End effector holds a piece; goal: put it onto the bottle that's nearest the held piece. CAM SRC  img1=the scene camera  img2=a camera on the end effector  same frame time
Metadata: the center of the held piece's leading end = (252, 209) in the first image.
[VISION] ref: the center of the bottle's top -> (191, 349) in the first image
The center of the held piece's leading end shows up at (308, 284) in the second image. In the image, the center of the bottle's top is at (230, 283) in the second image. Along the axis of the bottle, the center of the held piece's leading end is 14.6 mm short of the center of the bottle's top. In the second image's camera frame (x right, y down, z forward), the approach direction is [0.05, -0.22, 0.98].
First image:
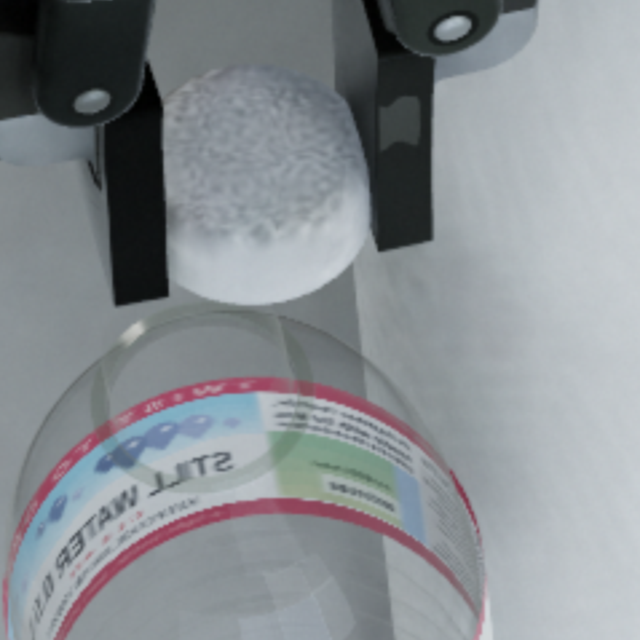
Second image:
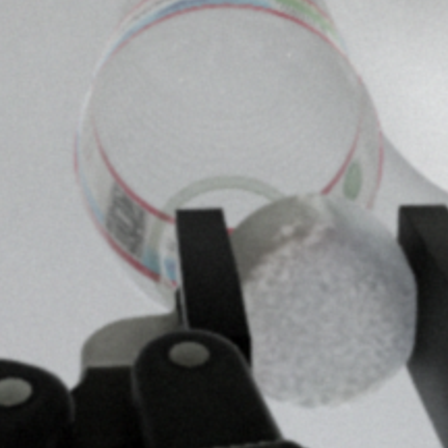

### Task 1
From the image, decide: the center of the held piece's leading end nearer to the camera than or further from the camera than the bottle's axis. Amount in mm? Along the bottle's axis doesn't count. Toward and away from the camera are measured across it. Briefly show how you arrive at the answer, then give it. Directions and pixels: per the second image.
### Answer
The second image: leading end at (308, 284), bottle at (230, 283)
The first image: leading end at (252, 209), bottle at (191, 349)
Let g be the gap along the axis, d the offset away from the second image's camera, and s the offset to the right in the second image
s ≈ 11.7 mm
In the second image it looks 0.2 mm out along the axis: 0.45 g + 0.89 d - 0.06 s = 0.2
In the first image it looks 14.7 mm out along the axis: 0.55 g - 0.82 d + 0.13 s = 14.7
Solving: g = 14.5 mm, d = -6.3 mm
So: 6.3 mm nearer
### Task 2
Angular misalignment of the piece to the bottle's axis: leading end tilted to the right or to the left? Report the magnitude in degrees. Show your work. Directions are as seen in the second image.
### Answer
Leading end at (308, 284)
10 mm back along its center line: (320, 317)
If it were straight, that would be at (314, 317)
The difference has a component of 6.7 px to the right
At about 7.38 px/mm, that's 6.7 / 7.38 = 0.9 mm
Its back end leans asin(0.9 / 10) = 5° that way, so its leading end points to the left
So: 5 degrees left
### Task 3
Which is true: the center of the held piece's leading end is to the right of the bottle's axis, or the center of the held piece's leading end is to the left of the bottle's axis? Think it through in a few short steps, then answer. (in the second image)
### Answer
Leading end at (308, 284), bottle at (230, 283)
Gap along the axis ≈ 14.6 mm
Pushed straight on, it lands at (300, 241)
Its miss has a component of 73.9 px to the right
Scale that way ≈ 6.33 px/mm
Offset = 73.9 / 6.33 = 11.7 mm
So: Right
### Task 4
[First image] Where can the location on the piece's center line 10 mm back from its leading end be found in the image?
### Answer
(251, 159)
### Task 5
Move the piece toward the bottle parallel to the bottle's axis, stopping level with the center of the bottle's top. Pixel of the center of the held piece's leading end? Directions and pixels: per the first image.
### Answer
(265, 278)
